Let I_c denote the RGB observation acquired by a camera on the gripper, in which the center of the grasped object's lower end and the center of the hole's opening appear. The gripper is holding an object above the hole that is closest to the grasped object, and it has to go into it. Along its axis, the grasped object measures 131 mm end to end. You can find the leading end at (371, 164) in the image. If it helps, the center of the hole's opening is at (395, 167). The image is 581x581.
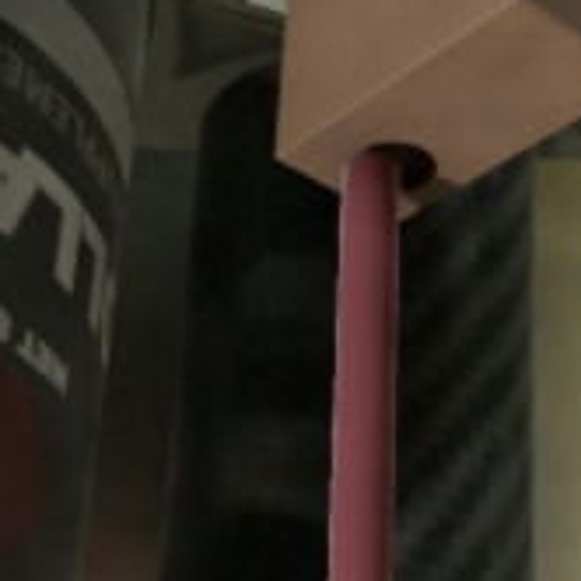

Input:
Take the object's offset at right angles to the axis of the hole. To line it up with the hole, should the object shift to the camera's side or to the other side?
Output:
the other side
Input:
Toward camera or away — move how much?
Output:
2.2 mm away from the camera.
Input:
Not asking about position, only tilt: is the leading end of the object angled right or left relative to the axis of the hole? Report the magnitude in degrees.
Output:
1° left
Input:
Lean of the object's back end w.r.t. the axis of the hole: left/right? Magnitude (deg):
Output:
1° right
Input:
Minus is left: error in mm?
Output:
-3.7 mm
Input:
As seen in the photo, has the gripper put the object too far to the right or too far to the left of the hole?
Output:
It has put it too far to the left.
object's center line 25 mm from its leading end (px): (367, 305)
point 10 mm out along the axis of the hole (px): (392, 222)
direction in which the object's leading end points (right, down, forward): [0.04, -0.92, 0.38]
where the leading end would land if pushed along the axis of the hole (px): (371, 157)
